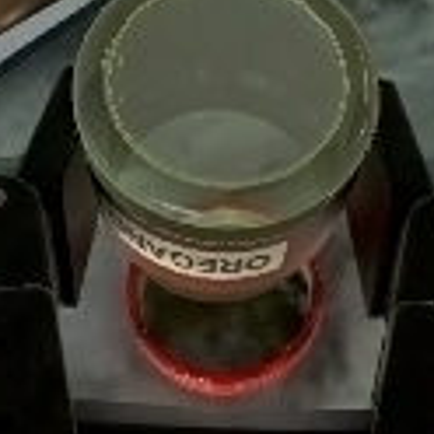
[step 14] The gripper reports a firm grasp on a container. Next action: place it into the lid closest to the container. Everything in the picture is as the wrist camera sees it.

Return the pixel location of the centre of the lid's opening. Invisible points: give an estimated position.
(223, 286)
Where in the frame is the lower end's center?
(218, 201)
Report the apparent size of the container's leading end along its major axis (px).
207
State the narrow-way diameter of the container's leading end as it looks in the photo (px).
191
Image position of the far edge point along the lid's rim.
(213, 203)
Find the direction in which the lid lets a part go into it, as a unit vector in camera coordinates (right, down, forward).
[0.04, 0.47, 0.88]
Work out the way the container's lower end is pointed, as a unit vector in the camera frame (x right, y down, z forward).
[-0.04, 0.42, 0.91]
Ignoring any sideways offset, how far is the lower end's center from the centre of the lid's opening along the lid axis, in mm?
28 mm
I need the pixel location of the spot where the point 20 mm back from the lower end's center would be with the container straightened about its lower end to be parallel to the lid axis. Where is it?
(212, 153)
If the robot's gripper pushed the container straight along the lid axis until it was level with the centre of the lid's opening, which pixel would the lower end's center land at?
(224, 253)
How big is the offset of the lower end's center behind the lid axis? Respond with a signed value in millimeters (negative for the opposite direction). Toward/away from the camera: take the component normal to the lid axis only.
8
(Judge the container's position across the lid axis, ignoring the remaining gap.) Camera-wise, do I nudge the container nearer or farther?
nearer
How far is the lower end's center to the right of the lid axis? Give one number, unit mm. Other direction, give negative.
1
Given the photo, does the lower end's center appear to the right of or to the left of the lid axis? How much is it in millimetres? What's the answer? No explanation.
1 mm right
